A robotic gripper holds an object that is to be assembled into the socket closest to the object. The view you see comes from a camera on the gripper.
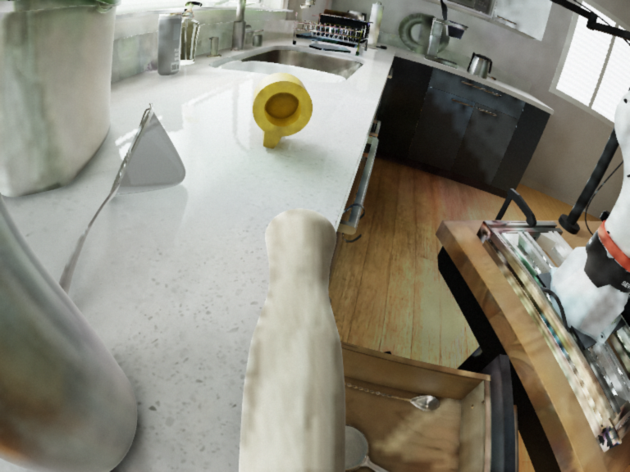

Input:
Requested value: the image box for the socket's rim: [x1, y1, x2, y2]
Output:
[264, 92, 301, 126]

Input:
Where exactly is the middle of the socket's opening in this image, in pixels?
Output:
[282, 109]

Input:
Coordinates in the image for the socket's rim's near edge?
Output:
[279, 92]

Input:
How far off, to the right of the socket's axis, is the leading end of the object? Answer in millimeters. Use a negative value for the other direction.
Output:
-5.4

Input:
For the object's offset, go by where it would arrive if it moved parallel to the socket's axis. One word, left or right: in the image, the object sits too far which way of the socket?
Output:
left

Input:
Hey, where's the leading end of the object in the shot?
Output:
[301, 230]

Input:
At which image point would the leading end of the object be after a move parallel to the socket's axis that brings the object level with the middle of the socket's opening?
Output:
[276, 104]

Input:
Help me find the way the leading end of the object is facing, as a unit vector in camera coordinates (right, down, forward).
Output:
[0.00, -0.73, 0.69]

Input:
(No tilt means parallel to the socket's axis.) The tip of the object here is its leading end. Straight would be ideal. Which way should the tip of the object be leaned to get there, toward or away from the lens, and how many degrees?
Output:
Away from the lens, 3°

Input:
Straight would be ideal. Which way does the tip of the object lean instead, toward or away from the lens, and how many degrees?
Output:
Toward the lens, 3°

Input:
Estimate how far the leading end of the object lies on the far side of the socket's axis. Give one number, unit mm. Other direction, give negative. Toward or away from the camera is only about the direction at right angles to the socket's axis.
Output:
-8.4

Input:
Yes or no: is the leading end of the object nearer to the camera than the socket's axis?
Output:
yes

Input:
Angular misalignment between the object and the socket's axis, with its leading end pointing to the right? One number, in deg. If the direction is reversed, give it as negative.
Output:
+10

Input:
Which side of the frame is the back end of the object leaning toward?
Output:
Left

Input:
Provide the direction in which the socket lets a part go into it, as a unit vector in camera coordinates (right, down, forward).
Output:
[-0.16, -0.66, 0.73]

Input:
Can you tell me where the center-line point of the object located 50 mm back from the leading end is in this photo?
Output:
[297, 311]

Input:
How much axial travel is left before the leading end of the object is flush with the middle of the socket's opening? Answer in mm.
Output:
Hard to tell at this size: about 209 to 248 mm. A closer look would help.
